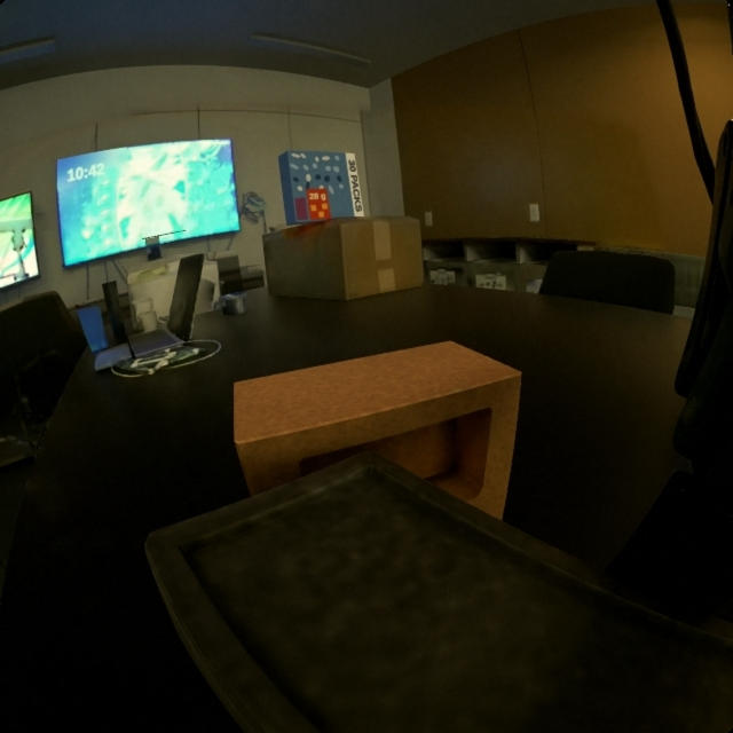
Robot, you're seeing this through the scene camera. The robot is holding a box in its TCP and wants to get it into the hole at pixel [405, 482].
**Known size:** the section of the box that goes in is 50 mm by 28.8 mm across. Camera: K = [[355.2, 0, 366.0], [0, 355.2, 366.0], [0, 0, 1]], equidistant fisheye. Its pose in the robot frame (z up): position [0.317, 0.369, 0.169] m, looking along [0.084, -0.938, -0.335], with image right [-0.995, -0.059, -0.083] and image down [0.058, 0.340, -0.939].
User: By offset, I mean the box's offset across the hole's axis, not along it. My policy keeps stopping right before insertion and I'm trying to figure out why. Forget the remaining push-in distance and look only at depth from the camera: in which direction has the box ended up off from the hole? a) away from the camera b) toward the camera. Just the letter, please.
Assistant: b
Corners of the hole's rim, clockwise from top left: (294, 459), (491, 406), (483, 494), (317, 551)
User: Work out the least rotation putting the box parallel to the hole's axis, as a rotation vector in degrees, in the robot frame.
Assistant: [4, 2, -25]
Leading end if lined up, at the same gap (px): (430, 513)
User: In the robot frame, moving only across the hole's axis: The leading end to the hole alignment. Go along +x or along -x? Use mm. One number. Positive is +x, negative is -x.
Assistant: -31
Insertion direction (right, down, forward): [-0.34, -0.29, 0.89]
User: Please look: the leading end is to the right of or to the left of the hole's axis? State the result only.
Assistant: Left
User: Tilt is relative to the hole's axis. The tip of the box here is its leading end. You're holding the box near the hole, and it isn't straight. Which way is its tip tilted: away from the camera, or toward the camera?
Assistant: toward
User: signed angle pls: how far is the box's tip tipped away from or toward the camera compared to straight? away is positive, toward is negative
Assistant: -11°
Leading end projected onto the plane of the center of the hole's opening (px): (267, 503)
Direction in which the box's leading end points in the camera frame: [-0.71, -0.25, 0.66]
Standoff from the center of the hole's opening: 13 mm
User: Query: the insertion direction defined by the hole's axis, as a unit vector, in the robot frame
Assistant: [0.40, -0.92, 0.00]
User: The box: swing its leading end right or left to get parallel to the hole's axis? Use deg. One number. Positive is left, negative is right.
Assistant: -24
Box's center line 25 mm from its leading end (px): (367, 627)
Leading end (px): (275, 543)
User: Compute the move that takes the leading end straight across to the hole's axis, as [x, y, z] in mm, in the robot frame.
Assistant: [-30.7, -13.2, -4.9]
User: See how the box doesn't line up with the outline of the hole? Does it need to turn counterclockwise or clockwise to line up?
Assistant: counterclockwise
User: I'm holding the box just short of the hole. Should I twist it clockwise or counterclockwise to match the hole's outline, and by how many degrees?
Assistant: Counterclockwise, 10 degrees.
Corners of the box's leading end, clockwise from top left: (136, 532), (369, 446), (359, 541), (179, 632)
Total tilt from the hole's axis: 26°
